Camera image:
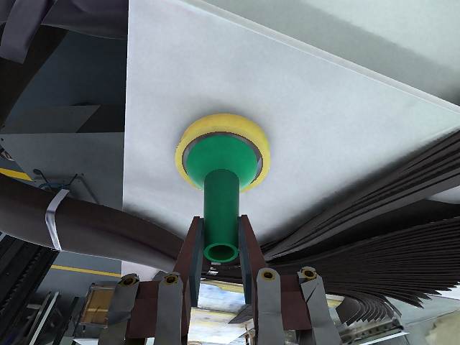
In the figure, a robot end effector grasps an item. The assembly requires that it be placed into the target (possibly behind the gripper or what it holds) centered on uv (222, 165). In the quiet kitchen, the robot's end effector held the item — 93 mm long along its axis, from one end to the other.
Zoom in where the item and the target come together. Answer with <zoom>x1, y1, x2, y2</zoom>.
<zoom>120, 100, 320, 300</zoom>
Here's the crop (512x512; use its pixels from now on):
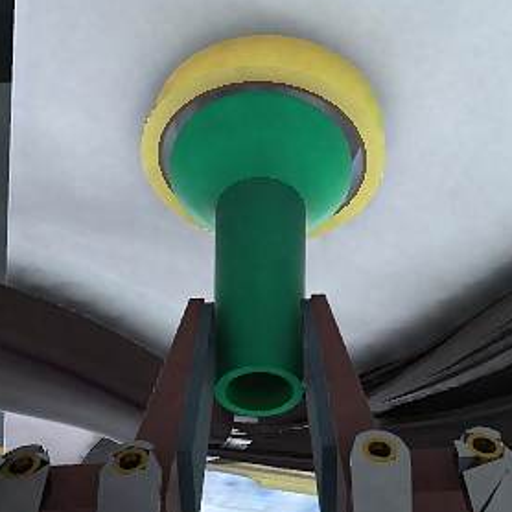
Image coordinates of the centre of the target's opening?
(262, 167)
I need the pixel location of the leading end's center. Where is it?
(261, 171)
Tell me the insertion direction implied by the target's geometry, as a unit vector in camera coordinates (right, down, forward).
[0.01, -0.68, 0.73]
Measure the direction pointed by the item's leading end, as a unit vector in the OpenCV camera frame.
[-0.02, -0.62, 0.79]
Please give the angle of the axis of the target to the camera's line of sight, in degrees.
41.2
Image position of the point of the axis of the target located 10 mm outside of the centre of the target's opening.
(261, 184)
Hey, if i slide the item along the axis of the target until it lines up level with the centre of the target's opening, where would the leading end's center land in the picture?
(261, 158)
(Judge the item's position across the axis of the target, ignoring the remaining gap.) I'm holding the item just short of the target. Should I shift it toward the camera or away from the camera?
I should shift it away from the camera.
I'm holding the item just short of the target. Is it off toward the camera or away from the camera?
It's off toward the camera.
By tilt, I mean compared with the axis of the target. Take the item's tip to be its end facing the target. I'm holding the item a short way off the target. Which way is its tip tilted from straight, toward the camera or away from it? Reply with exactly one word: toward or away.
away
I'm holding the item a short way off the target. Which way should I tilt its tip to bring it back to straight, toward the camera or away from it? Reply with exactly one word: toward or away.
toward
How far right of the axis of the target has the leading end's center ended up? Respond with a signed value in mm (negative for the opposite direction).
-0.5
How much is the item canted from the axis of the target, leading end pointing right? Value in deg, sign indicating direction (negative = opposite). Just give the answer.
-1.4
